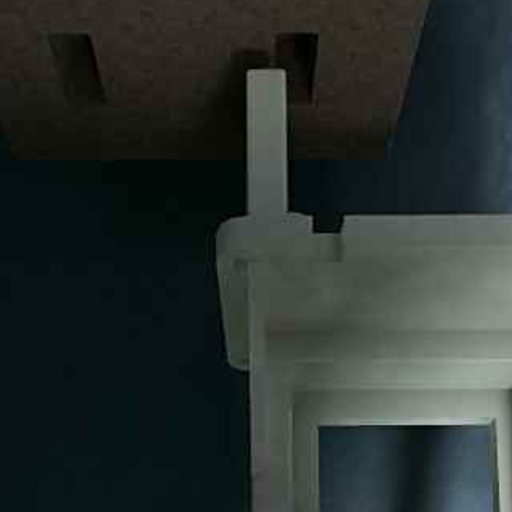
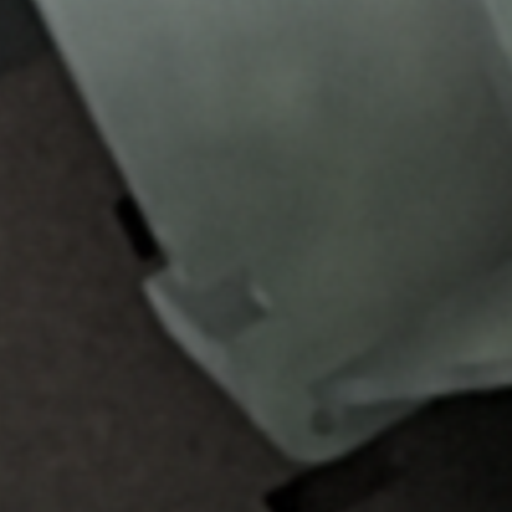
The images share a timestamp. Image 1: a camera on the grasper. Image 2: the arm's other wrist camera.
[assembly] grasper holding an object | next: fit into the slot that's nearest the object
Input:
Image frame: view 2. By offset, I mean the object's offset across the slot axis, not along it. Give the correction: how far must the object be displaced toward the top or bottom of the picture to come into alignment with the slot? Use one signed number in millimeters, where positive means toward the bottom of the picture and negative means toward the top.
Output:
-4.4 mm
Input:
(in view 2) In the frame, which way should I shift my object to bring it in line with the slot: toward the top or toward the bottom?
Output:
top
